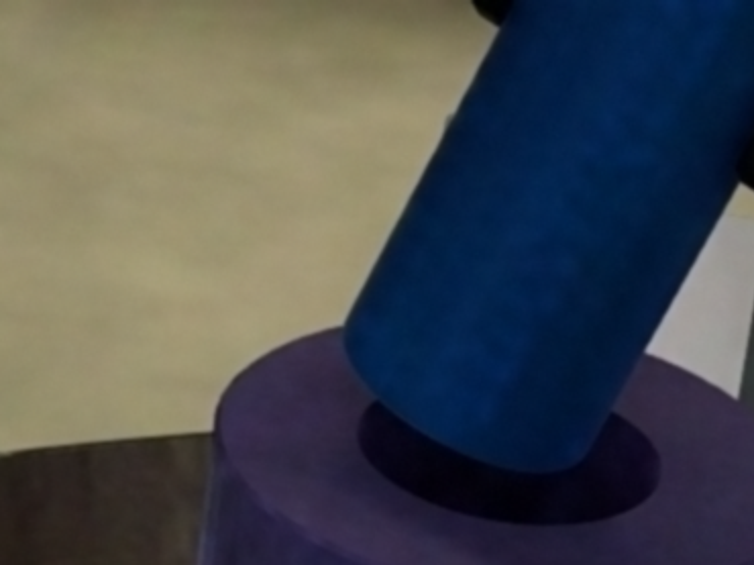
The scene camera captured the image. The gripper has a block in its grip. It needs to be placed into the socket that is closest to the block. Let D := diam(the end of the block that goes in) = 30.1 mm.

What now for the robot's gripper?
Tilt the block's top 18° left, pivoting on its leading end. Shift the block 5.9 mm right and 1.6 mm farther from the camera. Then push it straight in.
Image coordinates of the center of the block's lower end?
[462, 393]
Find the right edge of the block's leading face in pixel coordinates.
[586, 451]
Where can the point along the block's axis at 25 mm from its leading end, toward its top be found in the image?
[564, 203]
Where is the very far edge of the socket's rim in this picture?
[518, 380]
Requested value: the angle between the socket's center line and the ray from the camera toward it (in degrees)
63
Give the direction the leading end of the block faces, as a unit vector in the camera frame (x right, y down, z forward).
[-0.43, 0.80, 0.43]
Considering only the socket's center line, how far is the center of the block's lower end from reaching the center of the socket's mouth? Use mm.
6.7 mm
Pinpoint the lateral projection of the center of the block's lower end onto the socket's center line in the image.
[517, 394]
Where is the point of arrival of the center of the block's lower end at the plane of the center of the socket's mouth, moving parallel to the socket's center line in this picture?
[454, 448]
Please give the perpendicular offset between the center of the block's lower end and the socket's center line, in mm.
6.1
